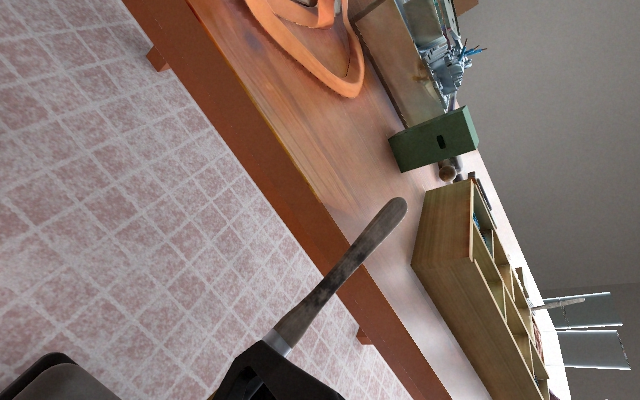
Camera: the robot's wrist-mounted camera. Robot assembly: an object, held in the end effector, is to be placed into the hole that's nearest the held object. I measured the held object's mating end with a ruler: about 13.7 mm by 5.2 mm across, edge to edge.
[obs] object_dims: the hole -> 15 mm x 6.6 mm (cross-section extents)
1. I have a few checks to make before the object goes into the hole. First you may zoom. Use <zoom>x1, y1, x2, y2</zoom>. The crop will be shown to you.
<zoom>340, 110, 510, 280</zoom>
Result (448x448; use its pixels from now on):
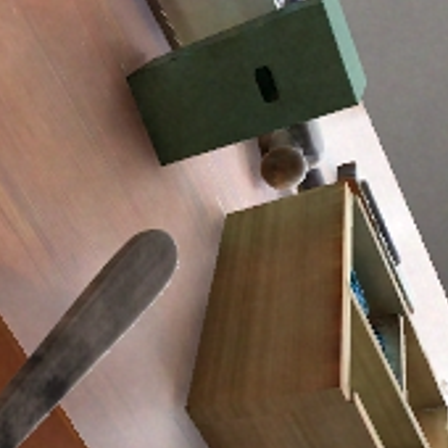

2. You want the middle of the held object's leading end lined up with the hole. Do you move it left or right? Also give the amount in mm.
left, 6.5 mm

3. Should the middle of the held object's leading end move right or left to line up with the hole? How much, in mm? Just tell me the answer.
left, 6.5 mm

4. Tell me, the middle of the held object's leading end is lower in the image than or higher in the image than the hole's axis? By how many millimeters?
higher, 3.8 mm

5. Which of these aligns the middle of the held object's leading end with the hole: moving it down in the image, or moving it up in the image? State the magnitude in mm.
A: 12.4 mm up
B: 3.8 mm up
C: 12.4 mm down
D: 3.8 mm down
D

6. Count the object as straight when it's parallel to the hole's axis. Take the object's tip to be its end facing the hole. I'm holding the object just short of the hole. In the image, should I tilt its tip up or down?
Down

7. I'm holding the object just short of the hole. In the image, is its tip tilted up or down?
Up

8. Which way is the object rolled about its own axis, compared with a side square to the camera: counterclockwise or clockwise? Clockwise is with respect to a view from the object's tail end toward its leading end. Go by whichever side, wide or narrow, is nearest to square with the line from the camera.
clockwise

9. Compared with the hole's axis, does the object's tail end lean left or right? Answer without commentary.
left

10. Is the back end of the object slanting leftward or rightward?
It slants leftward.
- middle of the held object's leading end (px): (168, 240)
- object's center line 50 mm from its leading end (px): (36, 389)
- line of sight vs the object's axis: 52°

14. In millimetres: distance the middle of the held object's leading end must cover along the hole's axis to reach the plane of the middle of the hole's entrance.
Hard to tell from this far: probably 155 to 191 mm. A closer look would settle it.
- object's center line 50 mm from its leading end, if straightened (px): (93, 343)
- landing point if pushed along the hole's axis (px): (285, 77)
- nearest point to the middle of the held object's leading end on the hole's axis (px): (138, 248)
